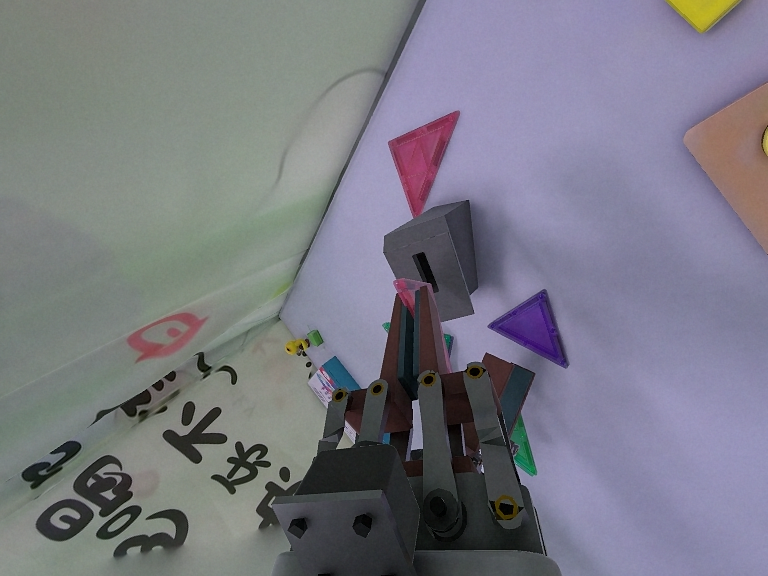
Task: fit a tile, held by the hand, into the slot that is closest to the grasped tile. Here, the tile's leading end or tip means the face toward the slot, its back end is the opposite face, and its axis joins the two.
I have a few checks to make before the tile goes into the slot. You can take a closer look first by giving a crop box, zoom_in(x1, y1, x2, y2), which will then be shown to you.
zoom_in(380, 230, 480, 330)
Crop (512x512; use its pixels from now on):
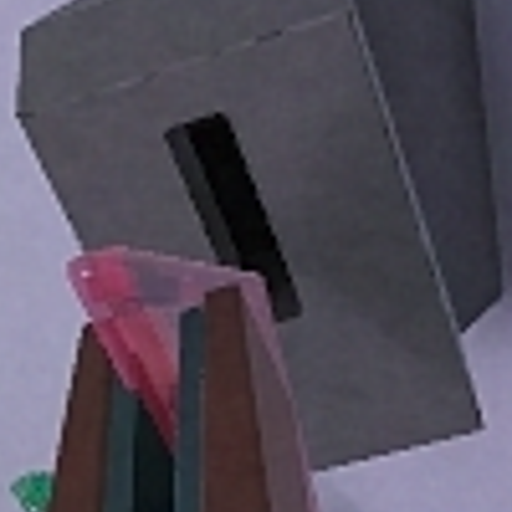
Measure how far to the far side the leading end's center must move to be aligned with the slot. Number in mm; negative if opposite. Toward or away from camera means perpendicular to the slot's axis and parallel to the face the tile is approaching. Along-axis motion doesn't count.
-2.3
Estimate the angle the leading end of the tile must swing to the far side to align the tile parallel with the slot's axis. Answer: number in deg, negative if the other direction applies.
1
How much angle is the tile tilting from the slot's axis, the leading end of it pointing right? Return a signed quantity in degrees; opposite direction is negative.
3
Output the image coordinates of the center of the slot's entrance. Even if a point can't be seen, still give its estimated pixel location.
(237, 226)
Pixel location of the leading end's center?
(242, 281)
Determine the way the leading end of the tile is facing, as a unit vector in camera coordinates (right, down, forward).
[0.09, -0.66, 0.74]
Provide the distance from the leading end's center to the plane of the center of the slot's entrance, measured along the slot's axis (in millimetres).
9.9
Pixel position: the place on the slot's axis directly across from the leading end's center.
(241, 269)
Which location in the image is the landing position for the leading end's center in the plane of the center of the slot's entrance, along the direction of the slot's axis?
(237, 238)
